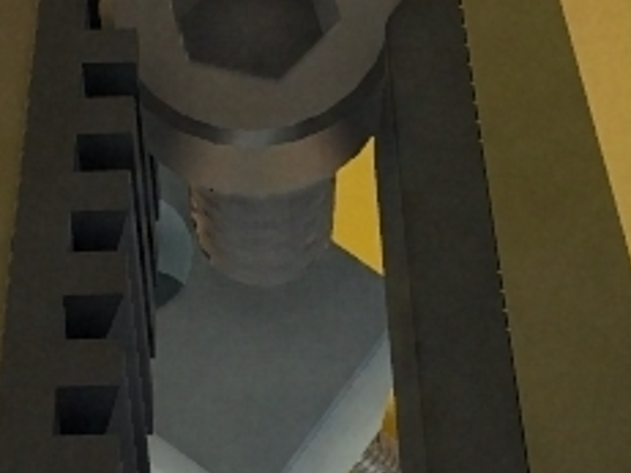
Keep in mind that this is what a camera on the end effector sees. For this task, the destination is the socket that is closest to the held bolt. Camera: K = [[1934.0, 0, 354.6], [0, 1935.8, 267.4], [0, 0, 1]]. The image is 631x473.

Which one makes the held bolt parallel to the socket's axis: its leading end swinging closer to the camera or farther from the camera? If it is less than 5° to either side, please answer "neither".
neither
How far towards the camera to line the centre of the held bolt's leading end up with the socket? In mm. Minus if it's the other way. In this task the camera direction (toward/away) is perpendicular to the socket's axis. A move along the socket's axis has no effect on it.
-4.5
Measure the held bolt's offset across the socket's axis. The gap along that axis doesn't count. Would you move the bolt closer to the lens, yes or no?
No
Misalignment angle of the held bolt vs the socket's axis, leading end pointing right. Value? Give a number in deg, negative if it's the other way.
1
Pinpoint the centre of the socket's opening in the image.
(126, 253)
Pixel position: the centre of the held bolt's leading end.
(264, 221)
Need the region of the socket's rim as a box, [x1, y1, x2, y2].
[59, 190, 193, 317]
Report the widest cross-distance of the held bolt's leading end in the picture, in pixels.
140
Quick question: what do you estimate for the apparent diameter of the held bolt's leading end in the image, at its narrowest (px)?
133
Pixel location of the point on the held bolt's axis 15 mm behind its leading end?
(258, 122)
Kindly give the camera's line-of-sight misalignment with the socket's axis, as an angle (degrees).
17
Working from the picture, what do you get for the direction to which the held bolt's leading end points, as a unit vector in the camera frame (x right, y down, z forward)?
[-0.03, 0.27, 0.96]
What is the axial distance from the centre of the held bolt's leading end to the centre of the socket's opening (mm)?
17.0
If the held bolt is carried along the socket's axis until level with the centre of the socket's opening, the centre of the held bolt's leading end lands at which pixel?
(264, 306)
